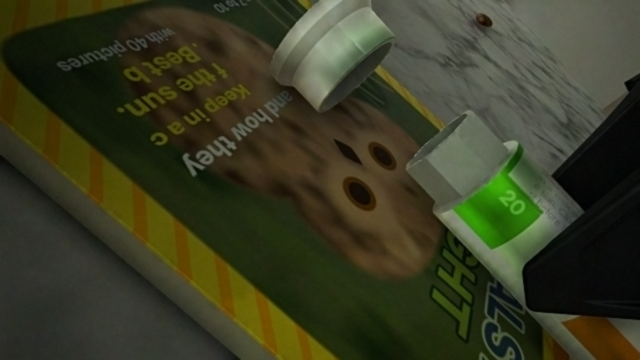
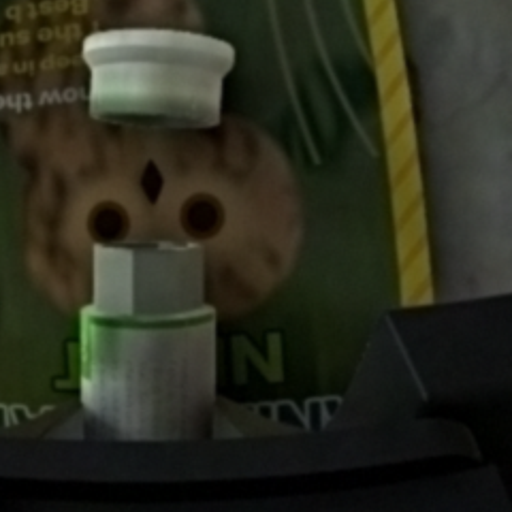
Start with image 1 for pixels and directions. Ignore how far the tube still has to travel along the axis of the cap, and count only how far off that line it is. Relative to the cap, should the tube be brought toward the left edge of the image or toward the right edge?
It should be brought toward the left edge.
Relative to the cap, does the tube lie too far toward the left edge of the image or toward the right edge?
It lies too far toward the right edge.
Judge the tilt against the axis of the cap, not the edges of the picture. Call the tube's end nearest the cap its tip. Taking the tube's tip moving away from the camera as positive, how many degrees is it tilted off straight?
-4°
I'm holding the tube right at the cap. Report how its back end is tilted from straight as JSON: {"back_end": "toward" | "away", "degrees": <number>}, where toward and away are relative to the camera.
{"back_end": "away", "degrees": 4}
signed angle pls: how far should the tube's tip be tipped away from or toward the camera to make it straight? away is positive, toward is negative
+4°
